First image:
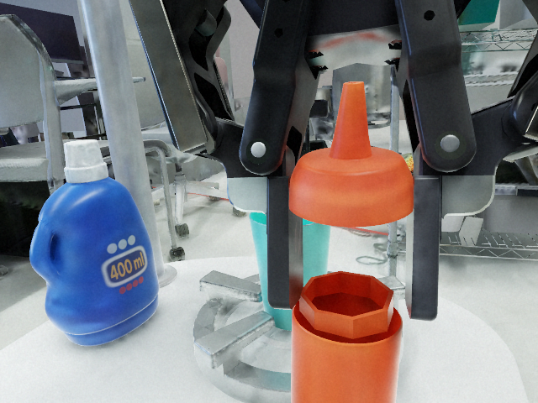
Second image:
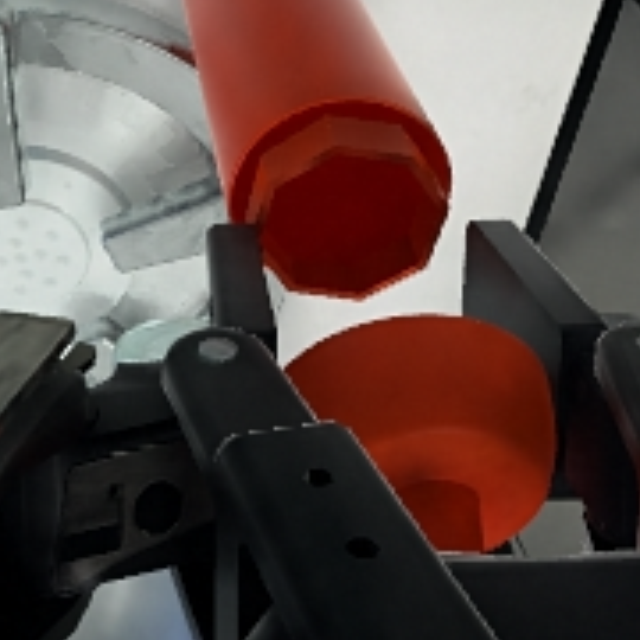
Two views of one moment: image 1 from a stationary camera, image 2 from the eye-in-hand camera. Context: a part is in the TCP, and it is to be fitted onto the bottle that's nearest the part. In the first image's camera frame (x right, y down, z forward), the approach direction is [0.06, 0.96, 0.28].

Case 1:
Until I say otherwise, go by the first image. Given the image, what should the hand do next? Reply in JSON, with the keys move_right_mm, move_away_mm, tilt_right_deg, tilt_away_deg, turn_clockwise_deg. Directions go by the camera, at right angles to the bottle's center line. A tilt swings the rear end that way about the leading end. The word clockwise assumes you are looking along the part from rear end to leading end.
{"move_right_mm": -1.0, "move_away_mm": 3.4, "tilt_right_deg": 1, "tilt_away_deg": 6, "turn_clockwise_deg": 0}
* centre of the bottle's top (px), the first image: (345, 292)
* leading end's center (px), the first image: (349, 201)
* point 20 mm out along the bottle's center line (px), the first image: (345, 233)
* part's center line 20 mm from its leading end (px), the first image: (348, 131)
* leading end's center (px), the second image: (401, 408)
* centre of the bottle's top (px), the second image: (348, 226)
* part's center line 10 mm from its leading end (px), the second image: (419, 481)
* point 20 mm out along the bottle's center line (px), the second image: (375, 324)
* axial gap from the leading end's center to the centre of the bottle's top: 31.1 mm
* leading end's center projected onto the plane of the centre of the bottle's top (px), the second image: (355, 244)
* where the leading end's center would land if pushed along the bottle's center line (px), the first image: (349, 298)
